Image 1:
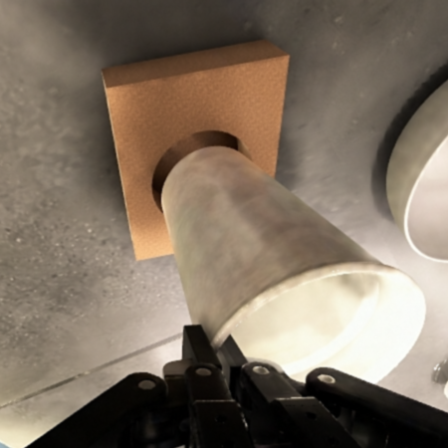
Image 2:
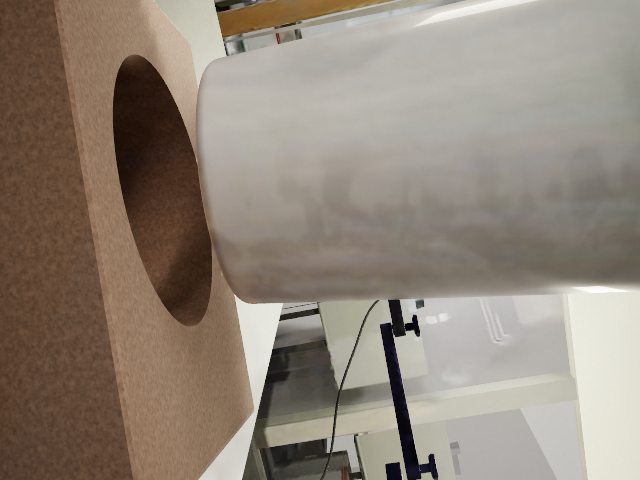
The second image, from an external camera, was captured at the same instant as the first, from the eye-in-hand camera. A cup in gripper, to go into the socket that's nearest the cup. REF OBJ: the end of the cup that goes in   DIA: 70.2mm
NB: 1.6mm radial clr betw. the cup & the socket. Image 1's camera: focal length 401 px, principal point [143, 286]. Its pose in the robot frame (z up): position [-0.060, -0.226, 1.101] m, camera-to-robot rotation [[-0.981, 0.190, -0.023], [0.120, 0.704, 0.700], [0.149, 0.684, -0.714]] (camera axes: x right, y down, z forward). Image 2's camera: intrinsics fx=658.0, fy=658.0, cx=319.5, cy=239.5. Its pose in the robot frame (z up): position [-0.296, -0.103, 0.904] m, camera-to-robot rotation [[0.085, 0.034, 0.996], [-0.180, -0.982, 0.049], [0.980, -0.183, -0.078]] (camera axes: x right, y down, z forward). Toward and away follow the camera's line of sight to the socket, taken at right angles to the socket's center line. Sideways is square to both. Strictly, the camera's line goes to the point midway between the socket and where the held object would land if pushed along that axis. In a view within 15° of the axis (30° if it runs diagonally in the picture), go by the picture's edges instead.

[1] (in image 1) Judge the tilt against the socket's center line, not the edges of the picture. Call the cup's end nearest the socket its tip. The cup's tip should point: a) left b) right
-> b
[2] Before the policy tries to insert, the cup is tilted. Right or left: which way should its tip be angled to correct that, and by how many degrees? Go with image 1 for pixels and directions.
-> Right, 3 degrees
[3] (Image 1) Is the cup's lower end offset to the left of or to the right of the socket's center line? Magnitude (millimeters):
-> 0.4 mm left
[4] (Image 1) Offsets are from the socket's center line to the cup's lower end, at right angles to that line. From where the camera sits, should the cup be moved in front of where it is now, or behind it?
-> behind
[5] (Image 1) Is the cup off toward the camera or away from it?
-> toward
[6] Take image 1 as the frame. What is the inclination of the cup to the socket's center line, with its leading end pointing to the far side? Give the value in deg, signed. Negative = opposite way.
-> +3
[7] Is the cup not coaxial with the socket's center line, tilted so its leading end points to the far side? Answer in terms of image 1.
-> yes
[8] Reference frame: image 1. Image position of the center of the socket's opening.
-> [202, 181]
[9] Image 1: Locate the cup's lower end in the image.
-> [207, 192]
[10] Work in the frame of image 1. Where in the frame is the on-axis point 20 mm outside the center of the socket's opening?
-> [210, 196]
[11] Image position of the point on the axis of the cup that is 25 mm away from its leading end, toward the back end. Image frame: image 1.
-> [219, 210]
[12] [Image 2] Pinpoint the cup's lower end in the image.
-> [230, 184]
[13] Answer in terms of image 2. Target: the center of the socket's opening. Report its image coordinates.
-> [171, 192]
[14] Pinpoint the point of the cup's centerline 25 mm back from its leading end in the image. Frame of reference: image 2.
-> [321, 172]
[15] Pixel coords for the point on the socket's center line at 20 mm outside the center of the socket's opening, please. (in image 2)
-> [242, 178]
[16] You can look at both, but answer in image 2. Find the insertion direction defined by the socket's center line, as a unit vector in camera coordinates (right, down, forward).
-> [-0.98, 0.18, 0.08]
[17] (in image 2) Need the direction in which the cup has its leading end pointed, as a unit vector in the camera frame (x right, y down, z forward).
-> [-0.99, 0.12, 0.11]
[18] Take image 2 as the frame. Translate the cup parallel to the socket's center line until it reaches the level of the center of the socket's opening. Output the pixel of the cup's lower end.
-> [172, 195]
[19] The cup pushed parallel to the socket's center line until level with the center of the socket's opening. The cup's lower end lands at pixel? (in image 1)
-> [201, 180]
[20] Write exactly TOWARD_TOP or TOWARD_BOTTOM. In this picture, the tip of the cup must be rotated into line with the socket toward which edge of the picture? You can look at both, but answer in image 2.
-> TOWARD_BOTTOM
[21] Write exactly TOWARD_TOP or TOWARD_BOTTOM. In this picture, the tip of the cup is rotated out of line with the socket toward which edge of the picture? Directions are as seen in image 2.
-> TOWARD_TOP
